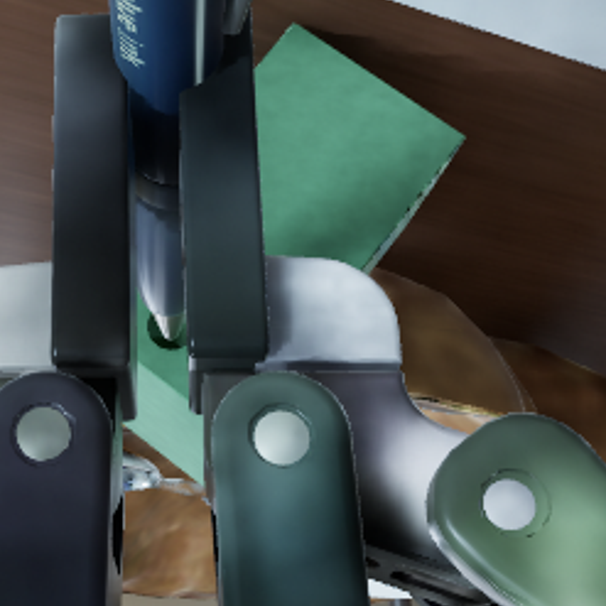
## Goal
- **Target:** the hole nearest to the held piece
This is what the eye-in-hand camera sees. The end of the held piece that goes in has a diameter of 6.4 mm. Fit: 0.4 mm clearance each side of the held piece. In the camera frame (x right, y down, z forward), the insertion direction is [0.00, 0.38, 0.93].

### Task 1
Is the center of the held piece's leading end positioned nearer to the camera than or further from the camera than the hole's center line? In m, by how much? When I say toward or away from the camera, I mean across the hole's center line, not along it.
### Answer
nearer, 0.002 m

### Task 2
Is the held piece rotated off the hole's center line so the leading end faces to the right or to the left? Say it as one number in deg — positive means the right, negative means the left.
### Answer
6

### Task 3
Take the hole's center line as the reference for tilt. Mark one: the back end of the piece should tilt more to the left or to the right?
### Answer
right

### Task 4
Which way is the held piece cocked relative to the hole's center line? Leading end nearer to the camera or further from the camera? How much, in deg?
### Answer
nearer, 1 degree
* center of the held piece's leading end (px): [170, 335]
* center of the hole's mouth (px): [170, 327]
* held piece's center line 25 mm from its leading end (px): [170, 269]
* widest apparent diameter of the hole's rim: 48 px
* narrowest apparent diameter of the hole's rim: 45 px
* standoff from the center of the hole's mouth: 0.001 m
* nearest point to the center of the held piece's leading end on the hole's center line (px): [171, 325]
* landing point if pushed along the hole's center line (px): [170, 337]
